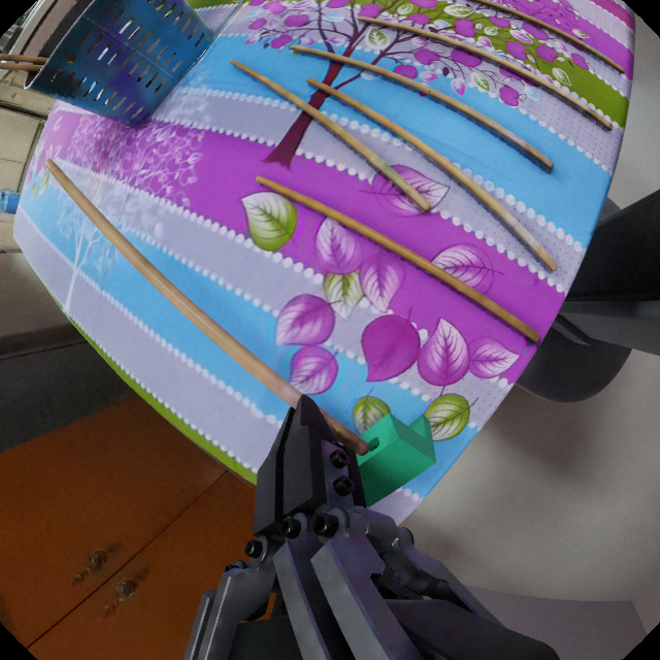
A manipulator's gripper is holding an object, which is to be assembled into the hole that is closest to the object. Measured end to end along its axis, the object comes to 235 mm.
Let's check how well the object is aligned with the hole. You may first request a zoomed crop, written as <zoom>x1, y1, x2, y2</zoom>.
<zoom>310, 390, 420, 500</zoom>
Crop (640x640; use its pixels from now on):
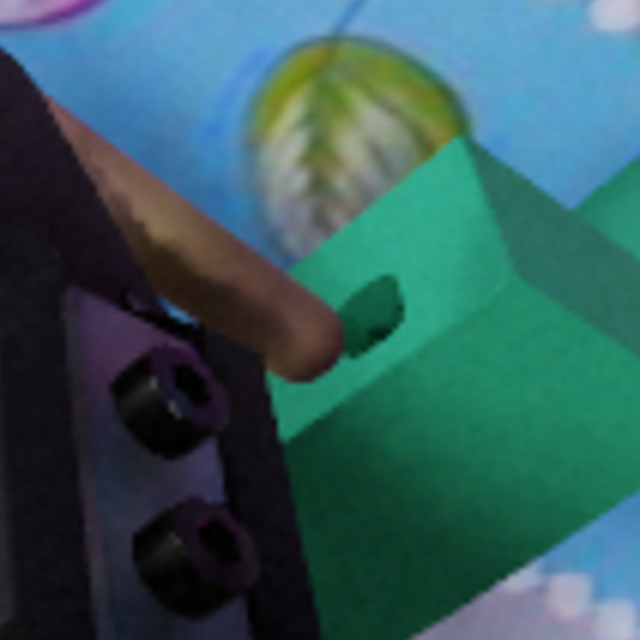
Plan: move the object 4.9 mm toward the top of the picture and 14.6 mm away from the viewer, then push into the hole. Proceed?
No. Tilt the object's back end 4.1 deg toward the bottom of the picture and 11.1 deg toward the viewer, pivoting on its leading end. Then make that move, and slide it straight in.
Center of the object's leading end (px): (329, 359)
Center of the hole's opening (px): (369, 315)
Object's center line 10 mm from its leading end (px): (236, 292)
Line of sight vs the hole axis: 51.1 deg
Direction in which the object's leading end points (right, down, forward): [0.75, 0.64, 0.13]
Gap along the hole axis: 12.7 mm
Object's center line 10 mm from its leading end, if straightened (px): (241, 307)
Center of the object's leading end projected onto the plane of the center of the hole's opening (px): (432, 418)
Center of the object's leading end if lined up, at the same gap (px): (271, 255)
